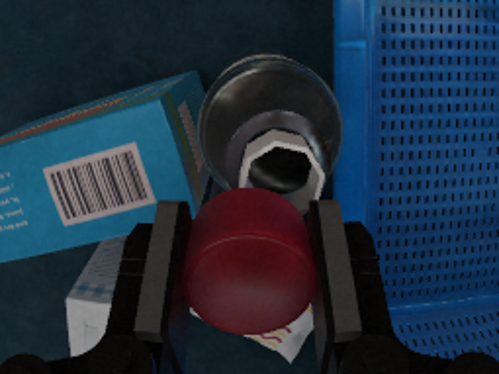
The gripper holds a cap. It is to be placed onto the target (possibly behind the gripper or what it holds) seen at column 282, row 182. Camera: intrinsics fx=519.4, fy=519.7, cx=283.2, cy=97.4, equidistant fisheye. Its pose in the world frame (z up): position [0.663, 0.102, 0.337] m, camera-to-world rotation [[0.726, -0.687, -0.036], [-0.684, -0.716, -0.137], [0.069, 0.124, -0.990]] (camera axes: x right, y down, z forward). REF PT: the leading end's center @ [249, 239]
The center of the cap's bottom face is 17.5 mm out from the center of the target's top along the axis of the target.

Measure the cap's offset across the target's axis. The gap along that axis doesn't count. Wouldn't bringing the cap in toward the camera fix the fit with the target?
Yes
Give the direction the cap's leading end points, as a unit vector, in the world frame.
[0.11, 0.12, -0.99]
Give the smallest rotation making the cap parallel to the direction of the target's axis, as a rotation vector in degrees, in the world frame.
[-7, 7, 0]
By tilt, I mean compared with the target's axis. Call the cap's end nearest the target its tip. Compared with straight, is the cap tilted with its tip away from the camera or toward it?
It's tilted with its tip toward the camera.
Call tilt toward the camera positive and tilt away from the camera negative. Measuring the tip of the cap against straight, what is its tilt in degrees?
+9.3°
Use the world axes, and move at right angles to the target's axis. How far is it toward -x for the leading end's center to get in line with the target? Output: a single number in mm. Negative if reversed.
-13.5
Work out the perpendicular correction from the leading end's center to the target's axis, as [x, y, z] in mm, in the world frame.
[13.5, 0.5, 0.0]
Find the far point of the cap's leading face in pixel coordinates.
[255, 285]
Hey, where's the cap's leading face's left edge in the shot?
[191, 244]
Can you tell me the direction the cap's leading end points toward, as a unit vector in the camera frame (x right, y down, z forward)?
[-0.06, -0.28, 0.96]
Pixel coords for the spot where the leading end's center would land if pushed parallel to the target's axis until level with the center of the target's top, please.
[248, 215]
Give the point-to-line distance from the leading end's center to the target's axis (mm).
13.5 mm
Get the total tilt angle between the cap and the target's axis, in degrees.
9.4 deg
